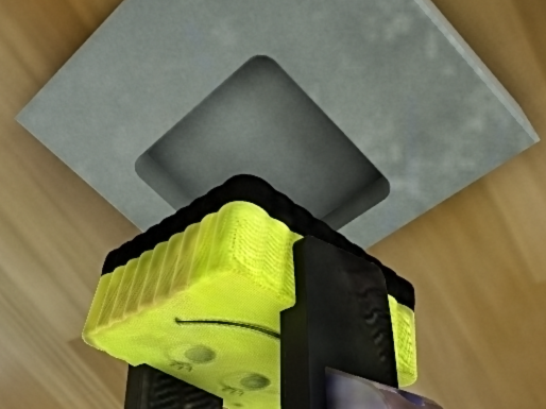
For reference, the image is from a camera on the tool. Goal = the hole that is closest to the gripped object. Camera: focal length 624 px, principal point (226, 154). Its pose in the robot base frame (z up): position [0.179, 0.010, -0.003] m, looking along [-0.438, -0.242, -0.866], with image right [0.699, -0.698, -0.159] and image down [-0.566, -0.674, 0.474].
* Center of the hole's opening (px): (259, 177)
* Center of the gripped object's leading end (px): (255, 272)
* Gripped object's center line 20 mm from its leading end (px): (242, 358)
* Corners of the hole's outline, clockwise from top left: (127, 166), (262, 47), (398, 190), (256, 283)
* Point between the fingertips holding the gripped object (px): (247, 287)
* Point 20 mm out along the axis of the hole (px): (250, 217)
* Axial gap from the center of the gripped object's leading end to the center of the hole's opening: 43.4 mm
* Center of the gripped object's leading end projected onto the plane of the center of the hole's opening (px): (273, 173)
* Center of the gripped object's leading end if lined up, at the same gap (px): (236, 276)

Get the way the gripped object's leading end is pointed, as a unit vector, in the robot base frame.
[0.24, 0.23, -0.94]

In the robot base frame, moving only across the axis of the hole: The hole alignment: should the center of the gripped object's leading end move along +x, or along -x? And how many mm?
-x, 4.2 mm

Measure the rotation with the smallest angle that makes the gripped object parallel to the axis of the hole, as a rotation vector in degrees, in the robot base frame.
[-14, 14, 0]

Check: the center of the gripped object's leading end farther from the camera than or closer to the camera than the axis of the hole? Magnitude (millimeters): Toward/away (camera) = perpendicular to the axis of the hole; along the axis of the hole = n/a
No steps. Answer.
Closer, 2.4 mm

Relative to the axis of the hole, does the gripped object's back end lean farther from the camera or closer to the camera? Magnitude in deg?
Farther, 20°

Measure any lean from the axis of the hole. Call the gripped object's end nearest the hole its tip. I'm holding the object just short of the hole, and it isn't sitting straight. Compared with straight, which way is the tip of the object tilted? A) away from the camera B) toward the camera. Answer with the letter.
B
